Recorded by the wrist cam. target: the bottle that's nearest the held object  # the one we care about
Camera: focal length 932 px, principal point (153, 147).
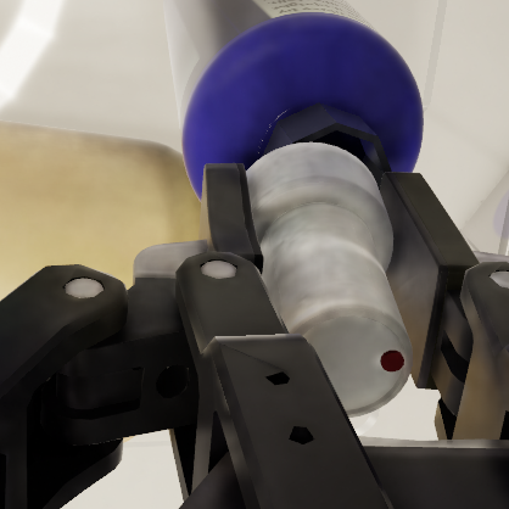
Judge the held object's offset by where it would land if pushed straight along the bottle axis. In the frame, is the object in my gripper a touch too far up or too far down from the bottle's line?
down

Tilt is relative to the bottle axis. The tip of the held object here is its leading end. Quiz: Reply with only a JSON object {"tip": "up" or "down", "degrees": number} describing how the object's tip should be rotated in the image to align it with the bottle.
{"tip": "down", "degrees": 2}

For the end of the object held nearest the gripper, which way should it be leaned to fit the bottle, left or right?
right

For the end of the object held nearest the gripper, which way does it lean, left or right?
left

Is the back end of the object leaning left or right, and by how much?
Left, 6°

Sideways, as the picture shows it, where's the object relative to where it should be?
Too far left
